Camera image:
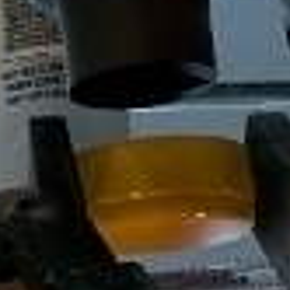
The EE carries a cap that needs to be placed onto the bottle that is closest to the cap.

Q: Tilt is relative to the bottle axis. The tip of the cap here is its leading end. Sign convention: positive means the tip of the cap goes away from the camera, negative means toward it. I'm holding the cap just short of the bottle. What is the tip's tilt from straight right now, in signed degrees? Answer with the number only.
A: 2
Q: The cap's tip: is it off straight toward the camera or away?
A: Away, by 2°.
